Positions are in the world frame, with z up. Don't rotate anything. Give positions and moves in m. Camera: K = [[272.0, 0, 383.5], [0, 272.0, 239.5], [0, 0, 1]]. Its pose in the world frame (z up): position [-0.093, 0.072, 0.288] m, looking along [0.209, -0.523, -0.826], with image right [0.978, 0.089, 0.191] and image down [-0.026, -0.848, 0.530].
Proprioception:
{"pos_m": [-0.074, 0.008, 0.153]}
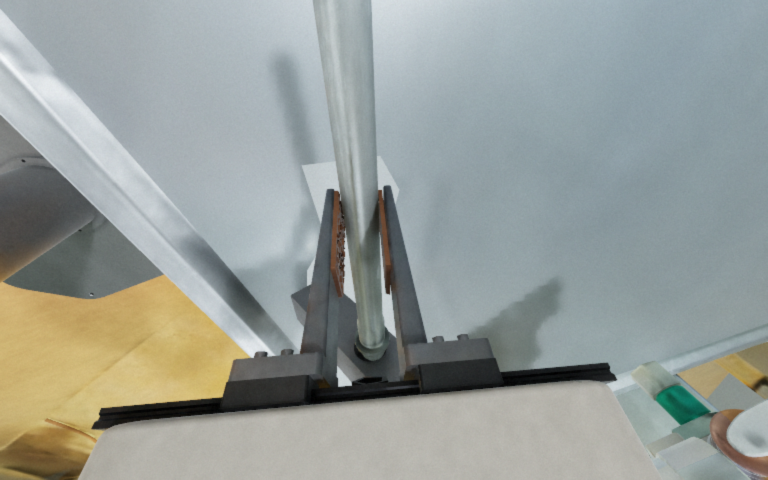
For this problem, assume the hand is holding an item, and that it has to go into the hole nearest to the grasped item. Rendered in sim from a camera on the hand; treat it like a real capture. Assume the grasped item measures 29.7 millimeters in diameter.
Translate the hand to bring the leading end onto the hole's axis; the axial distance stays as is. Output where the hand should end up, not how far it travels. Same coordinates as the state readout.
[-0.076, 0.008, 0.148]
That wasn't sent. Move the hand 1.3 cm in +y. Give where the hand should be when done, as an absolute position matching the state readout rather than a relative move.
[-0.074, 0.021, 0.153]
